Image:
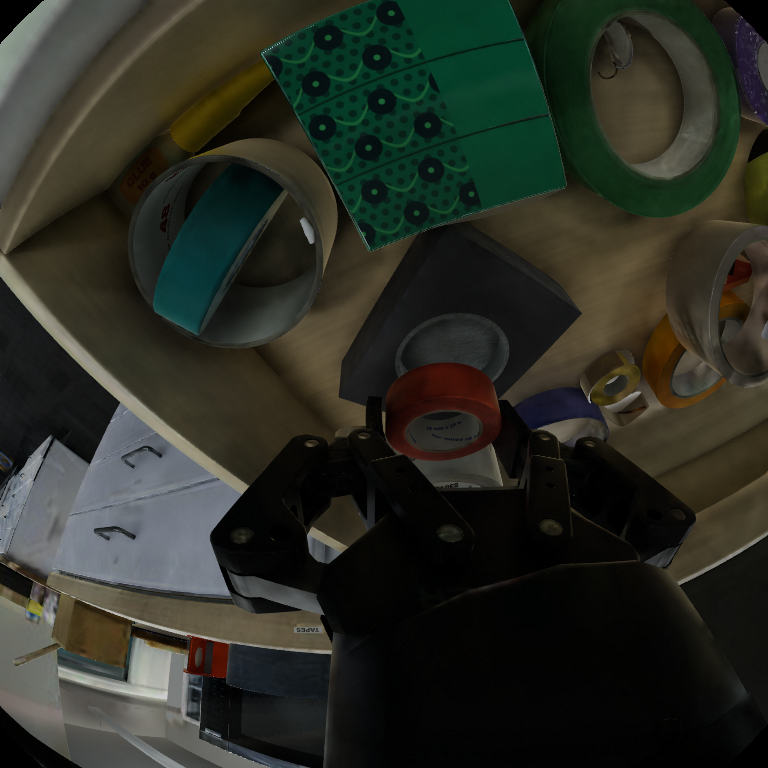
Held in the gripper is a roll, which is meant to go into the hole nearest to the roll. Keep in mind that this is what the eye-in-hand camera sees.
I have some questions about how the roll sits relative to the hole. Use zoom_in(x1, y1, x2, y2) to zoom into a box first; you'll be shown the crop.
zoom_in(320, 270, 550, 500)
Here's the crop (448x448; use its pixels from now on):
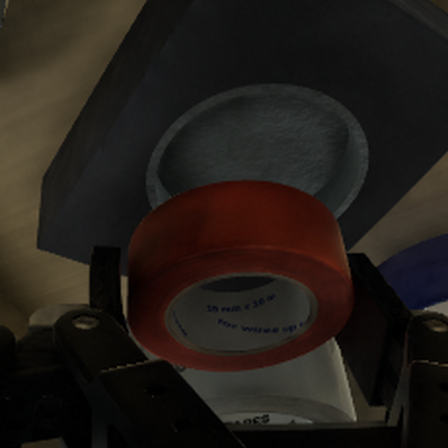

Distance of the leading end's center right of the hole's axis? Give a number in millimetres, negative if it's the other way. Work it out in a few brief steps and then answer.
Leading end at (235, 253), hole at (259, 178)
Gap along the axis ≈ 18.5 mm
Pushed straight in, it lands at (225, 202)
Its miss has a component of 38.5 px left
Scale that way ≈ 3.78 px/mm
Offset = 38.5 / 3.78 = 10.2 mm
Answer: -10.2

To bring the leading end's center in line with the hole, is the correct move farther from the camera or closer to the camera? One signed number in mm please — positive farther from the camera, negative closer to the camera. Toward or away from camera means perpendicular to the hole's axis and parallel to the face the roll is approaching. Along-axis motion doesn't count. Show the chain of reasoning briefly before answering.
Leading end at (235, 253), hole at (259, 178)
Gap along the axis ≈ 18.5 mm
Pushed straight in, it lands at (225, 202)
Its miss has a component of 16.5 px farther from the camera
Scale that way ≈ 2.74 px/mm
Offset = 16.5 / 2.74 = 6.0 mm
Answer: -6.0

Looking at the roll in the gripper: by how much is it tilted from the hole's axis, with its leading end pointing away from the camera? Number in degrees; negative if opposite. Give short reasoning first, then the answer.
If it were straight, the roll would be seen about 49° from end-on
It's seen about 52° from end-on
Its tail end leans 52 - 49 = 3° farther from the camera, so its leading end points closer to the camera
Answer: -3
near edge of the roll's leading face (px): (216, 180)
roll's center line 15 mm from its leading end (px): (240, 303)
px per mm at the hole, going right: 3.8
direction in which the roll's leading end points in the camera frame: [0.02, -0.76, 0.66]
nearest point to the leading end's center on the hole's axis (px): (272, 229)
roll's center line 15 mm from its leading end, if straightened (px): (243, 301)
